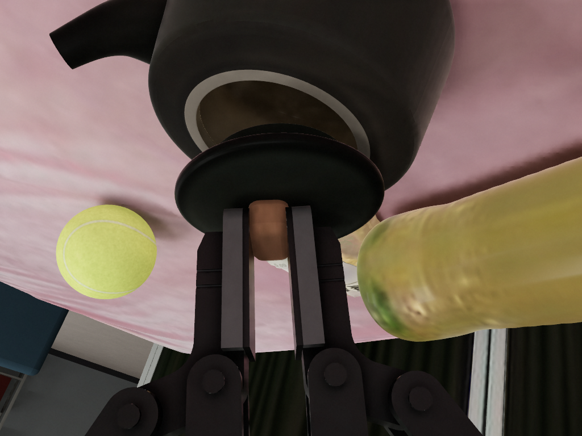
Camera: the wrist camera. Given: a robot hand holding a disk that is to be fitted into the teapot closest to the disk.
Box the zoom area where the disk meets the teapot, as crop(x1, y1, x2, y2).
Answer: crop(110, 20, 440, 350)
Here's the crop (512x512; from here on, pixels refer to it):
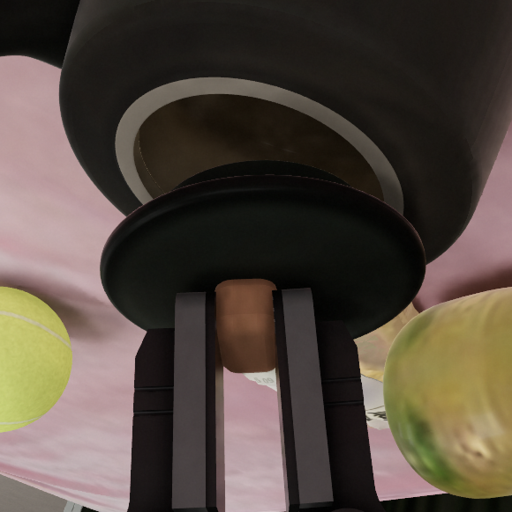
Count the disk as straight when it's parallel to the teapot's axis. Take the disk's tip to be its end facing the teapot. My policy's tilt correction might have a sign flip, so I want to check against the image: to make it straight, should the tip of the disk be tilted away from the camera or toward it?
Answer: The tip should be tilted toward the camera.
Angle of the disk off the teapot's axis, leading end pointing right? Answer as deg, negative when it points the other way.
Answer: -15
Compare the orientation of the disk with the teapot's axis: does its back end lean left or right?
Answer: right
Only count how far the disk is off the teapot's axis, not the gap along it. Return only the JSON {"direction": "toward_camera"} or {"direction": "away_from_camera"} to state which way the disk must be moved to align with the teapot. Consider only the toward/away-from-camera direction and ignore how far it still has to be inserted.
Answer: {"direction": "toward_camera"}
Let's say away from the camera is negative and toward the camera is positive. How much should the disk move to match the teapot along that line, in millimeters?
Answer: +1.9 mm
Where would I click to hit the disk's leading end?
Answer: (262, 229)
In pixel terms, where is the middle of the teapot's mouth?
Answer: (256, 190)
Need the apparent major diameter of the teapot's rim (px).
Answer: 260 px
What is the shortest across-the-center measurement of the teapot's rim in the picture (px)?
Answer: 154 px
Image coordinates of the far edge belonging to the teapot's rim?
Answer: (237, 254)
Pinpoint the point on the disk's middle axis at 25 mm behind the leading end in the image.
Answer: (265, 343)
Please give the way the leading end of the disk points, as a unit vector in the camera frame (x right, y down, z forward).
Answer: [-0.03, -0.87, 0.49]
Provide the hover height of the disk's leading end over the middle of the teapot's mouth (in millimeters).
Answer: 7.0 mm
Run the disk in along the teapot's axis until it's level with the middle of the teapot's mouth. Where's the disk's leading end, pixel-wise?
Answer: (271, 201)
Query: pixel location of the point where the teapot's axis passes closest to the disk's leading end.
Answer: (247, 218)
